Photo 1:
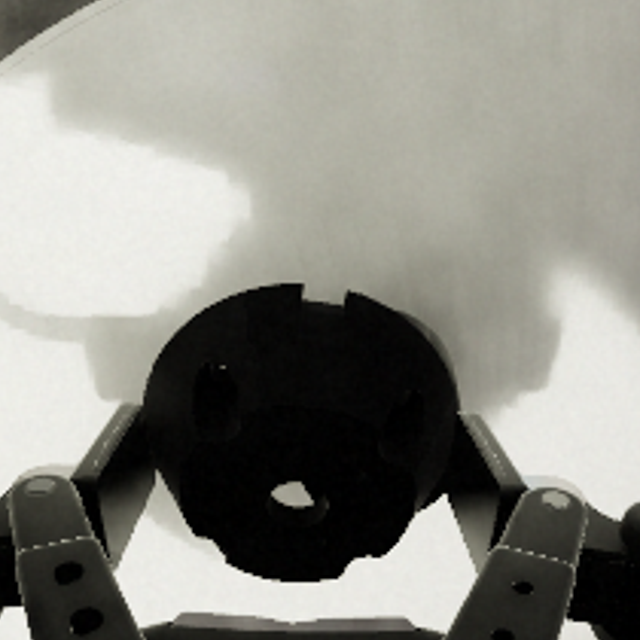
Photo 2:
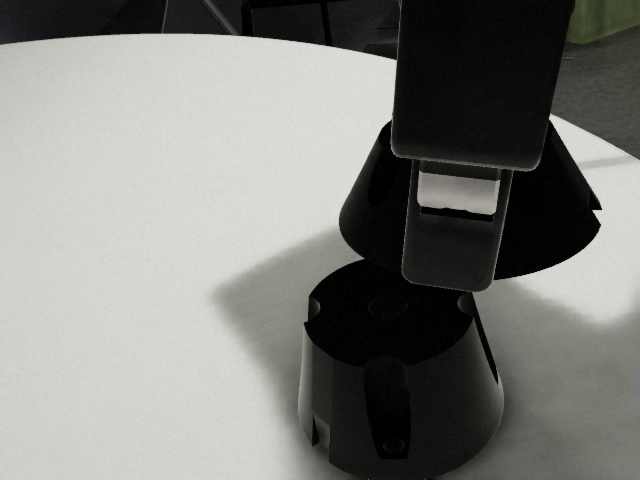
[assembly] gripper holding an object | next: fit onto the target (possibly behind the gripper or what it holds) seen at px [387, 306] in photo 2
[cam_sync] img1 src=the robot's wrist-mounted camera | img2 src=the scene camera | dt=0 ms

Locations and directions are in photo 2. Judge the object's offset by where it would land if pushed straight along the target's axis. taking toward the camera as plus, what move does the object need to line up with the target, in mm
+22.5 mm
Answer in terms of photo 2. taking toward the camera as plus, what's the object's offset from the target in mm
-22.5 mm
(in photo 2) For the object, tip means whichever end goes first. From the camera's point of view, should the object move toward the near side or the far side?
Toward the near side.
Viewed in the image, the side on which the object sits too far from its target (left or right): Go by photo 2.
Right
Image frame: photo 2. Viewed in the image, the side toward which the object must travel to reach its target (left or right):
Left
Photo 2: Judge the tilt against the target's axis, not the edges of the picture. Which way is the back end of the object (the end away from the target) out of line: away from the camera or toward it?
Away from the camera
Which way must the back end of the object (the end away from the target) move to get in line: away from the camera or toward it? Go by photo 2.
Toward it
